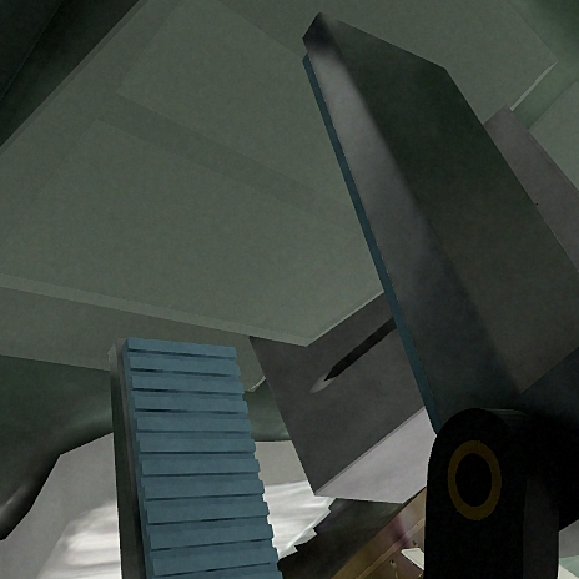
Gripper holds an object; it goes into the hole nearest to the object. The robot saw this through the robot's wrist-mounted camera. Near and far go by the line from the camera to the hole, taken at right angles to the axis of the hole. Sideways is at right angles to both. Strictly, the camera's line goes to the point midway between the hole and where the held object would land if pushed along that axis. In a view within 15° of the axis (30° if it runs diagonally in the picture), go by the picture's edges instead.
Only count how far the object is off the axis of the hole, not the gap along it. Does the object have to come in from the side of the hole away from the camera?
No

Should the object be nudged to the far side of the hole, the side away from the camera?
Yes

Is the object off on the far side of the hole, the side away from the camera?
No

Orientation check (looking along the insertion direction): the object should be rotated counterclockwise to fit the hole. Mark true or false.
True

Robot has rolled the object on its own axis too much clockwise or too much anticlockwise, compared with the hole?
clockwise

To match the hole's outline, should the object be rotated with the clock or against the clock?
against

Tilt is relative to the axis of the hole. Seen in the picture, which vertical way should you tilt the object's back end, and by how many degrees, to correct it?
Up, 5°

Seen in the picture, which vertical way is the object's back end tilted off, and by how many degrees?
Down, 5°

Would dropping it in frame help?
Yes

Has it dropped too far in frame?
No

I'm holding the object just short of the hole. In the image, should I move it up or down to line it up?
down
